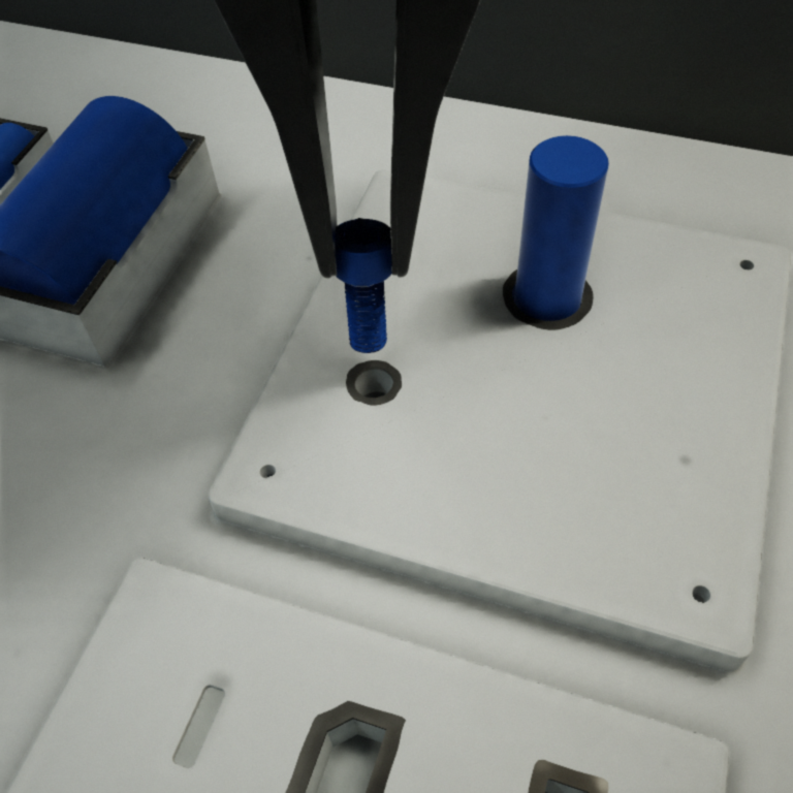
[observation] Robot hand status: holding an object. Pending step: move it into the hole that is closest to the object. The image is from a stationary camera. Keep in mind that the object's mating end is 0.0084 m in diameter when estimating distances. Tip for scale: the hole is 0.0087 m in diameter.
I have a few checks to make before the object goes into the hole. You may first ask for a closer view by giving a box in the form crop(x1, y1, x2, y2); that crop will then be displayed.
crop(220, 200, 480, 460)
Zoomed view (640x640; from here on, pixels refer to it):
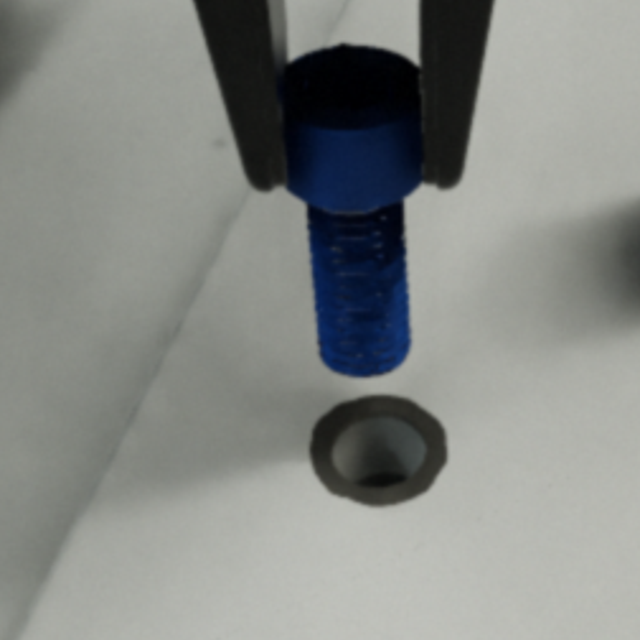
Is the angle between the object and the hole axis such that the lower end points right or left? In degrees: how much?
2 degrees left
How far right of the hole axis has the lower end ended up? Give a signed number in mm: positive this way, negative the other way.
-0.3
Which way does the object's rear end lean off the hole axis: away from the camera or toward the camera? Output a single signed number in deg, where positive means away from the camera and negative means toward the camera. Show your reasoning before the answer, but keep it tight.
Lower end at (365, 351)
20 mm back along its center line: (355, 168)
If it were straight, that would be at (349, 198)
The difference has a component of 32.6 px away from the camera
At about 8.79 px/mm, that's 32.6 / 8.79 = 3.7 mm
Its rear end leans asin(3.7 / 20) = 11° that way, so its lower end points toward the camera
Answer: 11
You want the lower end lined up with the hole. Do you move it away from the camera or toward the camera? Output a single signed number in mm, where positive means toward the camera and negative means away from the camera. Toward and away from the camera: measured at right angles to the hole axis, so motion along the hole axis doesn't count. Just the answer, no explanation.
4.4
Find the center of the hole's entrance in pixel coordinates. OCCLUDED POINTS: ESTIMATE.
(378, 448)
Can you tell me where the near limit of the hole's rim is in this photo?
(382, 487)
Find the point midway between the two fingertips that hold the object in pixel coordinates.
(365, 185)
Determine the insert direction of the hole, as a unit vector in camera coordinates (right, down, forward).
[0.04, 0.58, 0.81]
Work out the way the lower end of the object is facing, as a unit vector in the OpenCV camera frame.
[0.02, 0.72, 0.69]
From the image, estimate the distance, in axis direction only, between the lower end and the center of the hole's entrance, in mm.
8.9
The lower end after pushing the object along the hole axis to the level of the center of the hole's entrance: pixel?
(371, 411)
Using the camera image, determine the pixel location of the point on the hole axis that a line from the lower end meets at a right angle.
(372, 389)
